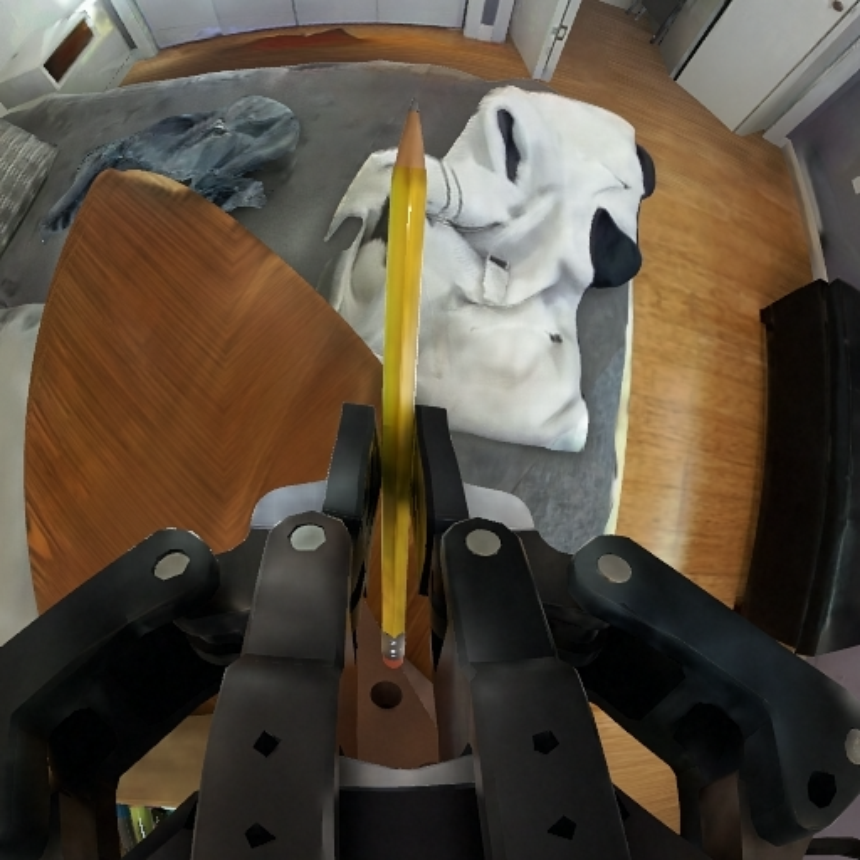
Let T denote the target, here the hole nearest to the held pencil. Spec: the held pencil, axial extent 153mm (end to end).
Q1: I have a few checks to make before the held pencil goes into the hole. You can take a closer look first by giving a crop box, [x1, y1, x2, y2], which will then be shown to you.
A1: [320, 600, 490, 770]
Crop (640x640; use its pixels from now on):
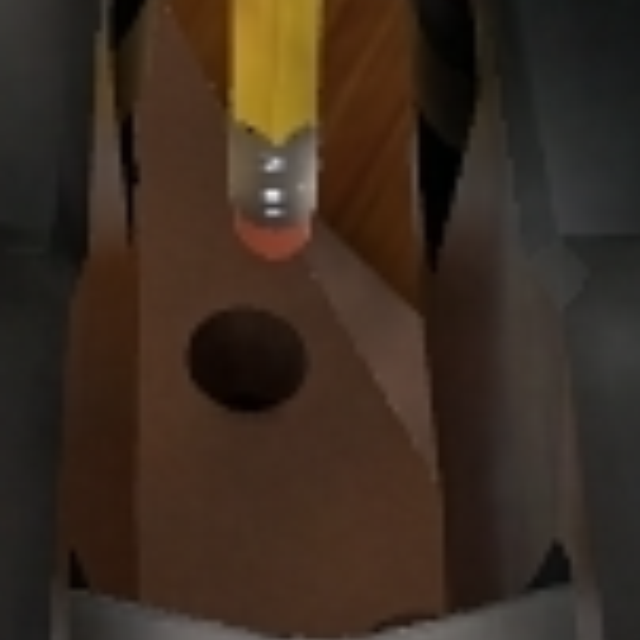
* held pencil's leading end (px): (272, 230)
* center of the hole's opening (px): (247, 358)
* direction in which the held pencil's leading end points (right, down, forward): [-0.07, 0.90, 0.43]
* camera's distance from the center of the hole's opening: 18.4 cm
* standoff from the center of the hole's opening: 33.6 mm
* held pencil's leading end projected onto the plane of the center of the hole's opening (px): (268, 406)
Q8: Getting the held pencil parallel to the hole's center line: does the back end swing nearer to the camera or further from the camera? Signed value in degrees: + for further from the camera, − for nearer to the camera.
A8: 1
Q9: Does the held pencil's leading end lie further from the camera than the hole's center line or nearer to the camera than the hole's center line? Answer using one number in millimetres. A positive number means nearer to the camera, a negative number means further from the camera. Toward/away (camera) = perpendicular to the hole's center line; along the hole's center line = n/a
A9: 5.9
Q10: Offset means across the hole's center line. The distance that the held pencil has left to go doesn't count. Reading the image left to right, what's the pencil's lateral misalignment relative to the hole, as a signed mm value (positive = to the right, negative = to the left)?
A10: +2.2 mm
